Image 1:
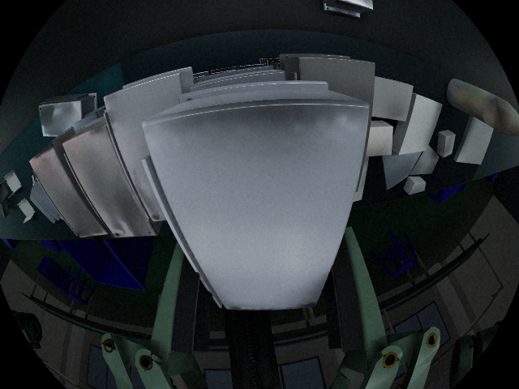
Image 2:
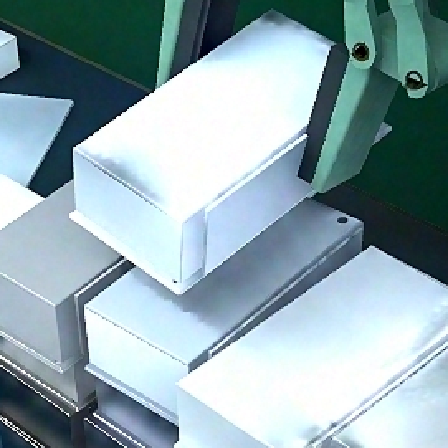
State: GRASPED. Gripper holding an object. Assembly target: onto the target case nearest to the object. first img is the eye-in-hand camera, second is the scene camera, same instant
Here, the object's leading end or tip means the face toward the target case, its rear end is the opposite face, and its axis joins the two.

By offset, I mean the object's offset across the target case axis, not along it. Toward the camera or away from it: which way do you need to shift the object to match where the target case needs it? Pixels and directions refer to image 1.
Toward
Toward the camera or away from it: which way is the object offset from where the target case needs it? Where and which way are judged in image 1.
Away
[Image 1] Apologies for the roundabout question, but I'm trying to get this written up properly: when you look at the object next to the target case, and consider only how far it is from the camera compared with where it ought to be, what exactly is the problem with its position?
It's too far from the camera
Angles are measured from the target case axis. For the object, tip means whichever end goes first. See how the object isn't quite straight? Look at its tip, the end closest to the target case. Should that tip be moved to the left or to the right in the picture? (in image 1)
Left
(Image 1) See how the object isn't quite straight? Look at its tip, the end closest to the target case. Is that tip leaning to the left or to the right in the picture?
Right
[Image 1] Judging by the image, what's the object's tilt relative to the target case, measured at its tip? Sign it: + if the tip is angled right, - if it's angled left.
8°
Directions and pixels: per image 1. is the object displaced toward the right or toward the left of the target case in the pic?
toward the right
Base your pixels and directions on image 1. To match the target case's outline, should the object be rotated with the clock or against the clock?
against
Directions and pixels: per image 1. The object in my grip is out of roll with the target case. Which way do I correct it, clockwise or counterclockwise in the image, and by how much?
Counterclockwise, by 3°.
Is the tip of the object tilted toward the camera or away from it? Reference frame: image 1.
away
